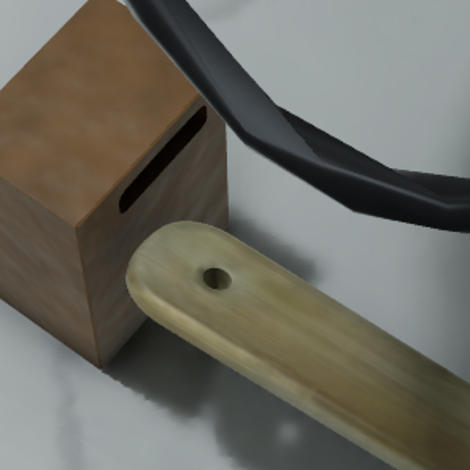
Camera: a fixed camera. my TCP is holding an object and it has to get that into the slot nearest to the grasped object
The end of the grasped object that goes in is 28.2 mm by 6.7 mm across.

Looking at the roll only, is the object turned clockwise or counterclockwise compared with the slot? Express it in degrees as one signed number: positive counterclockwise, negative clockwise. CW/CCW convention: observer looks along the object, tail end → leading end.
-19

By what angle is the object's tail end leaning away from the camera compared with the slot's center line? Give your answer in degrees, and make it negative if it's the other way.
5

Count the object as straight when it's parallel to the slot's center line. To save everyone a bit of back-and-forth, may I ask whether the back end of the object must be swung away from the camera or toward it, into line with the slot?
Toward

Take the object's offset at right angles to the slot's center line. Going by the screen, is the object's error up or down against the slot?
The error is down on the screen.

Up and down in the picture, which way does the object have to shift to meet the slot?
Up
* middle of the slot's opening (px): (163, 158)
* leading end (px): (143, 245)
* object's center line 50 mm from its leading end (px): (343, 372)
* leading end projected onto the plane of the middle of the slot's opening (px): (119, 229)
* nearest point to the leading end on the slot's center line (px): (187, 173)
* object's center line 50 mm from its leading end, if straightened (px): (337, 375)
